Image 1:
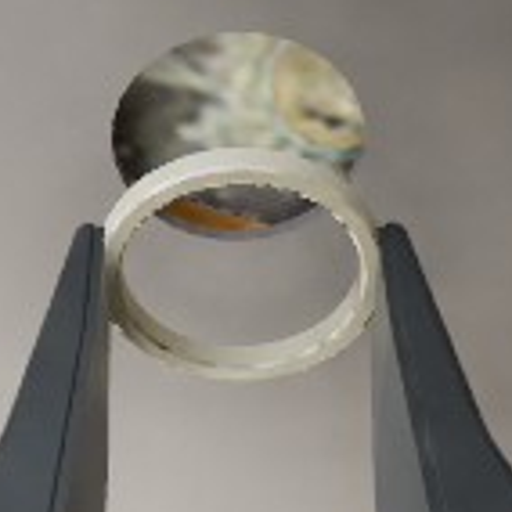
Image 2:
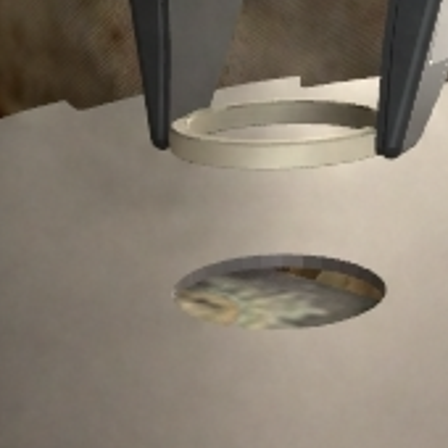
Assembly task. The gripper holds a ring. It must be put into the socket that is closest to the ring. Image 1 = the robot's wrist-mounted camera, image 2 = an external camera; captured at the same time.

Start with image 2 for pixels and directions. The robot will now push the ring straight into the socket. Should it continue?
Yes. It's lined up and straight, so push it straight in.
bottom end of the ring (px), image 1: (240, 259)
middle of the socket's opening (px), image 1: (238, 141)
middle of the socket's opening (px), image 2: (276, 289)
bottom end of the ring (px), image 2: (280, 143)
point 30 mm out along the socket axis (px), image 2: (279, 81)
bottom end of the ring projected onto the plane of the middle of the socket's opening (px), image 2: (278, 288)
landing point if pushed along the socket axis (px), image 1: (237, 143)
